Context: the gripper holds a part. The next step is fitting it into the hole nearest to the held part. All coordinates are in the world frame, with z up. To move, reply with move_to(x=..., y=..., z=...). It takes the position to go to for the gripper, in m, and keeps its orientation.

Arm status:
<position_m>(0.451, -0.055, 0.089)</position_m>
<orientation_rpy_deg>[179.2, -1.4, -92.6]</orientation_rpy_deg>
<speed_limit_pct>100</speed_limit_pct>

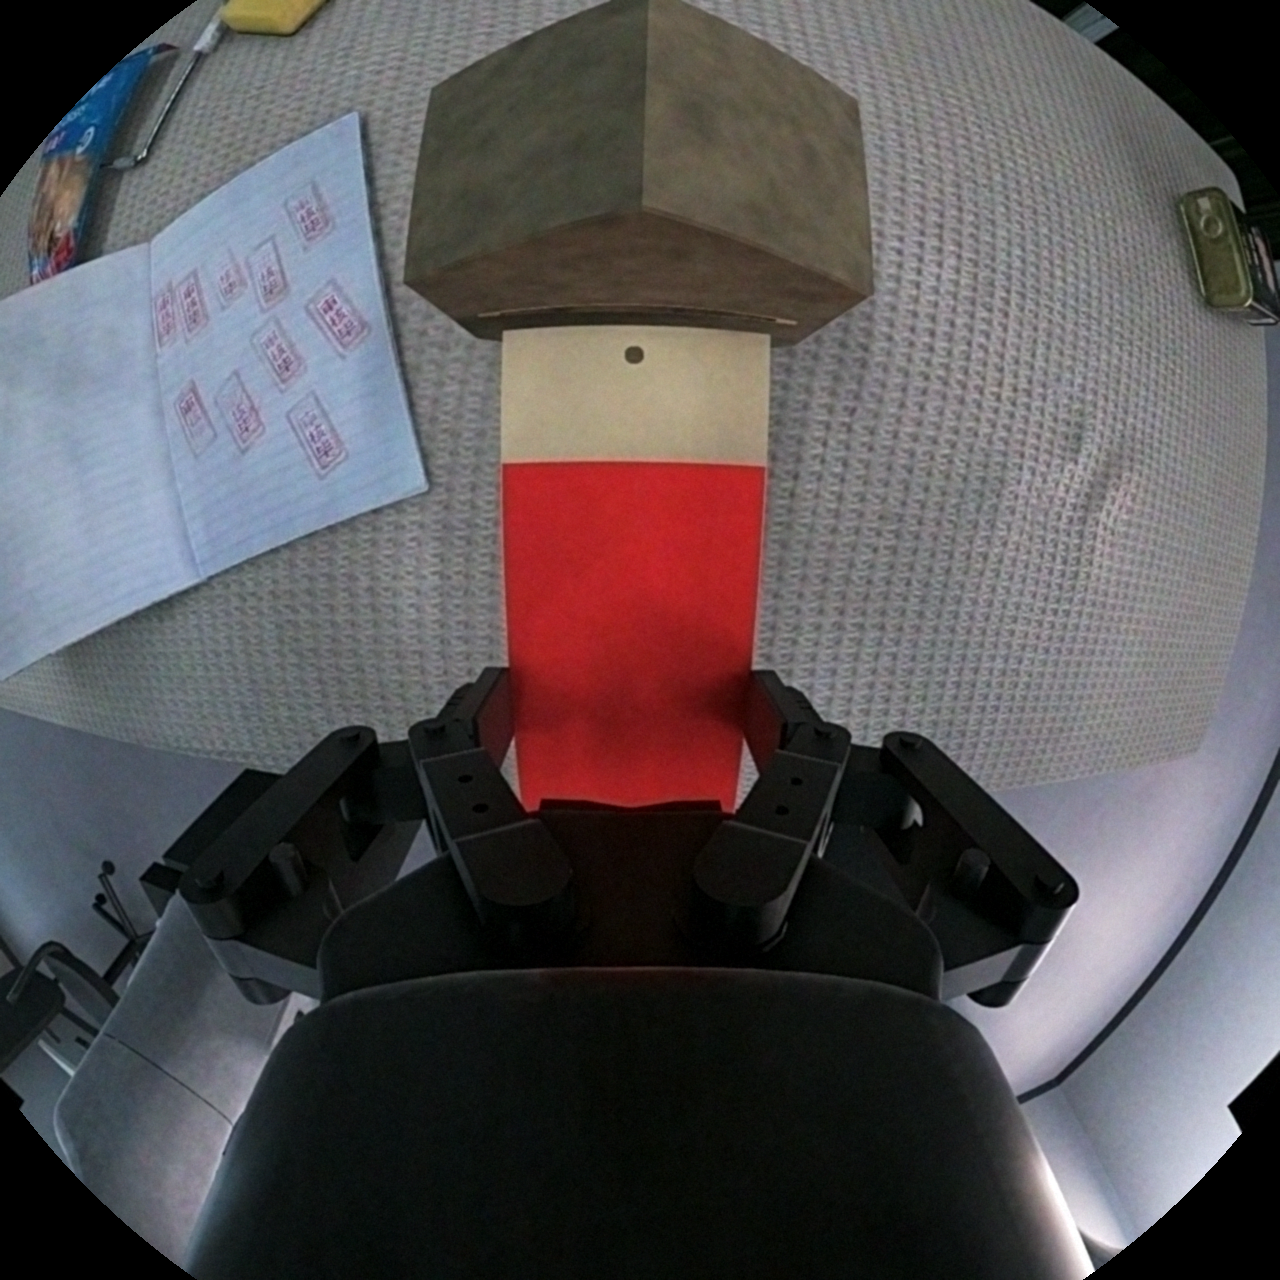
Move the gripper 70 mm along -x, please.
move_to(x=0.381, y=-0.055, z=0.089)
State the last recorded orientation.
[179.2, -1.4, -92.6]
